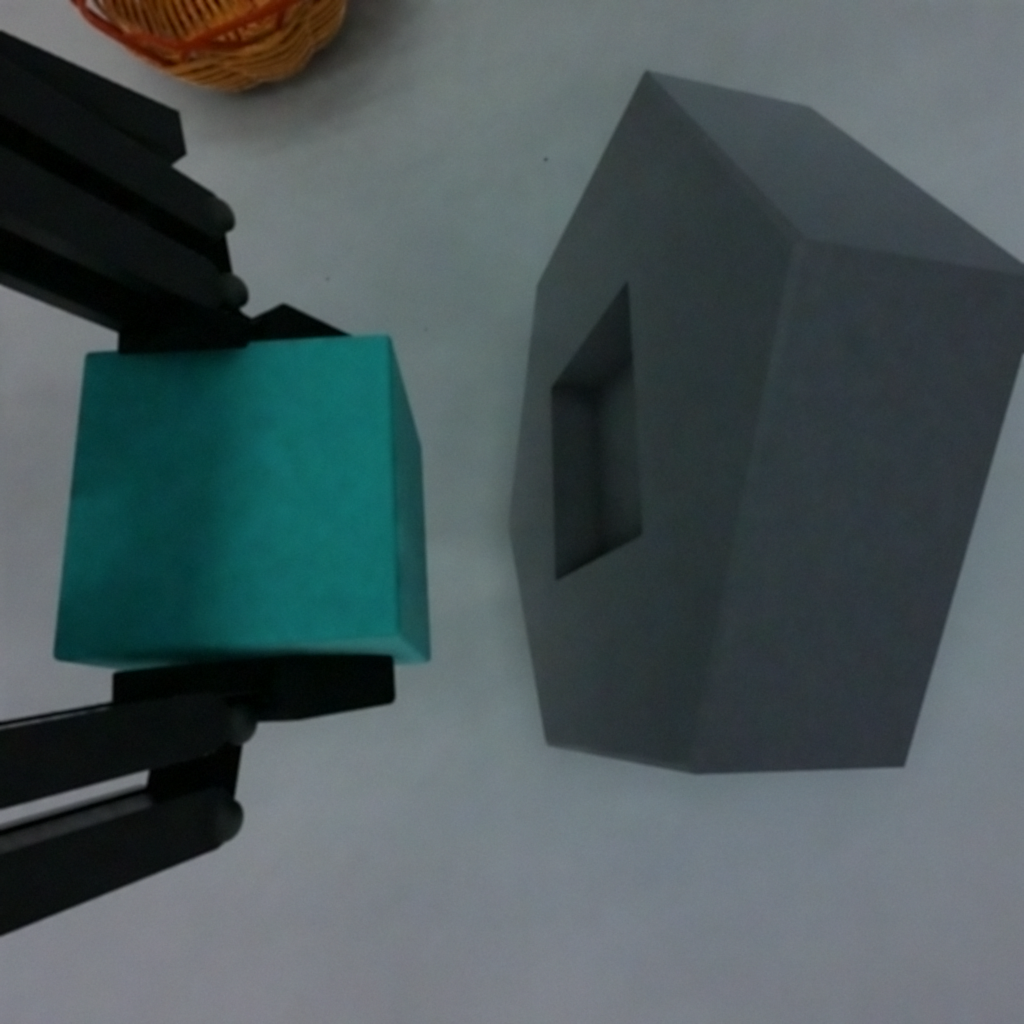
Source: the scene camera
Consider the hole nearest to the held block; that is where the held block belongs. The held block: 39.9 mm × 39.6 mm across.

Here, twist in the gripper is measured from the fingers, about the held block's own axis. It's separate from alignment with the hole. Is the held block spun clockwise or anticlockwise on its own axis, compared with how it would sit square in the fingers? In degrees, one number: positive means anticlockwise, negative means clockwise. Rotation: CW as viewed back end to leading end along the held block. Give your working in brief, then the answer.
Across its leading end, its midline runs from (409, 397) to (419, 651)
Square in the fingers, that would run from (407, 393) to (420, 652)
So it's rolled about 5° anticlockwise
=> 5
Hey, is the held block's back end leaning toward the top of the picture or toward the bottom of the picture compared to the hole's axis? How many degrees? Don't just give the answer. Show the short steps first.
Leading end at (413, 517)
30 mm back along its center line: (212, 531)
If it were straight, that would be at (199, 505)
The difference has a component of 28.5 px toward the bottom of the picture
At about 6.88 px/mm, that's 28.5 / 6.88 = 4.1 mm
Its back end leans asin(4.1 / 30) = 8° that way, so its leading end points toward the top of the picture
=> 8° down
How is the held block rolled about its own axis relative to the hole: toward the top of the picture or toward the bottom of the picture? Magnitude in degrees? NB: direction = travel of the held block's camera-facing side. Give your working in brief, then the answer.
Across its leading end, its midline runs from (409, 397) to (419, 651)
Matched to the hole, that would run from (408, 395) to (419, 651)
So it's rolled about 2° toward the top of the picture
=> 2° up
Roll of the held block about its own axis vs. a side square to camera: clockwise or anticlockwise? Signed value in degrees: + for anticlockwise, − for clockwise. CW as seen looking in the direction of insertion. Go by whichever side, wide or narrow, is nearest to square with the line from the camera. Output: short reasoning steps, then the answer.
Across its leading end, its midline runs from (409, 397) to (419, 651)
Square to the camera, that would run from (404, 385) to (423, 649)
So it's rolled about 17° anticlockwise
=> 17
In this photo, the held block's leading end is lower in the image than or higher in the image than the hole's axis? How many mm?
13.5 mm lower
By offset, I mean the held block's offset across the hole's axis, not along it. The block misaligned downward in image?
Yes
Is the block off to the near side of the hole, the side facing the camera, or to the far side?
near
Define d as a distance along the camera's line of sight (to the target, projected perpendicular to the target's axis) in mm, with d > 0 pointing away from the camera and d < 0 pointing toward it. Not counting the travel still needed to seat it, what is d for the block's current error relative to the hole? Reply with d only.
-11.5
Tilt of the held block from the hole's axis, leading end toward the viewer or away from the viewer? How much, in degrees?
11° toward
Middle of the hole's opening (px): (587, 446)
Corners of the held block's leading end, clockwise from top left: (390, 331), (422, 445), (431, 663), (400, 634)
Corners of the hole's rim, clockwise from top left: (628, 278), (642, 534), (555, 581), (550, 387)
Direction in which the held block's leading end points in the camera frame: [1.00, -0.07, 0.04]
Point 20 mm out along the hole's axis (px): (476, 437)
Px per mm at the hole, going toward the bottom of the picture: 5.7
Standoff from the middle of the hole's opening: 30.9 mm
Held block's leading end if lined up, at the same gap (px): (412, 432)
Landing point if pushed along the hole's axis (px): (605, 528)
